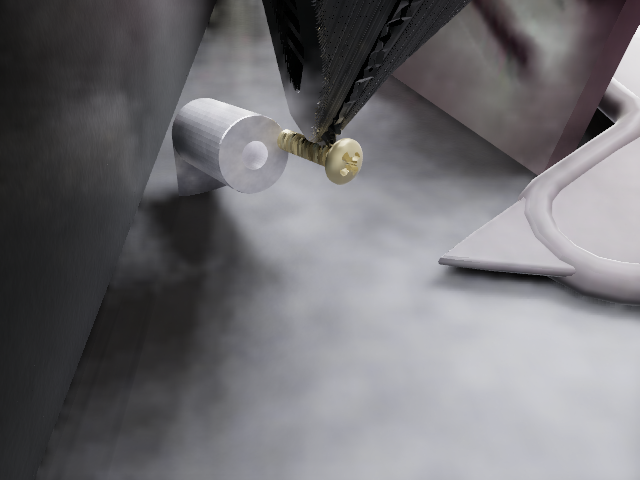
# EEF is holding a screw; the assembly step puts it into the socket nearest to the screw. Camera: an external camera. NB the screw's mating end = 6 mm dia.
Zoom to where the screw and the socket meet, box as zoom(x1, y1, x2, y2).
zoom(230, 60, 390, 220)
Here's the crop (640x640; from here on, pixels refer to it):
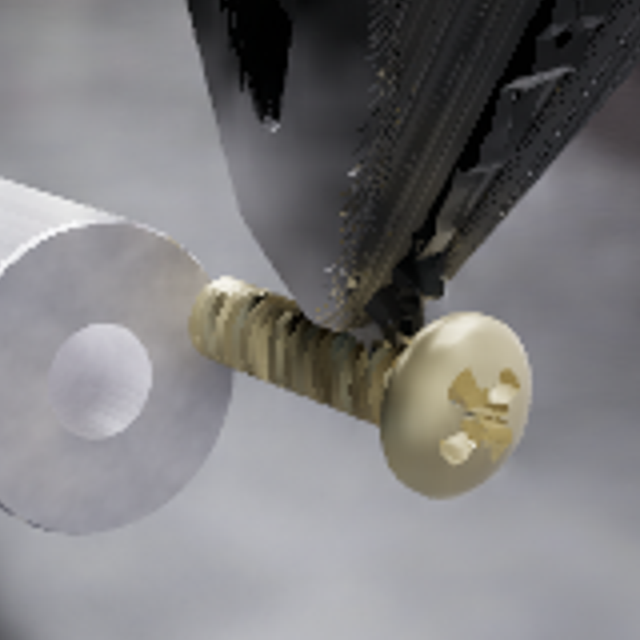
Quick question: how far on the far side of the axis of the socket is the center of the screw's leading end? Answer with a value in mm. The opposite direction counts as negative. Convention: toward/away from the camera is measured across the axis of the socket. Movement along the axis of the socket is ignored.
+7.3
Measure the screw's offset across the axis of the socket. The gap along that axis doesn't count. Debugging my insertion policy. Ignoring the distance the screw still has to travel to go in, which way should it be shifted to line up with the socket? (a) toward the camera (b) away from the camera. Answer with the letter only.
a
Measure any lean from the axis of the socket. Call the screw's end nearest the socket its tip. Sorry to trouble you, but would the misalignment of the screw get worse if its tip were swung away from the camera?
No
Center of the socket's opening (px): (100, 381)
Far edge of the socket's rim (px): (146, 399)
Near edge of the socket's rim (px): (51, 363)
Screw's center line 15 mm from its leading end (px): (356, 369)
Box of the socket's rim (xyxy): [48, 324, 150, 438]
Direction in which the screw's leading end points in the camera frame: [-0.64, -0.35, 0.69]
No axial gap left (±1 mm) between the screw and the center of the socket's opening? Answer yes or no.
Yes
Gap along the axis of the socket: 0.4 mm
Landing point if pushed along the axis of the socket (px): (219, 318)
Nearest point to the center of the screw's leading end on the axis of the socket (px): (103, 383)
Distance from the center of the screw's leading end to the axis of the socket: 10.3 mm
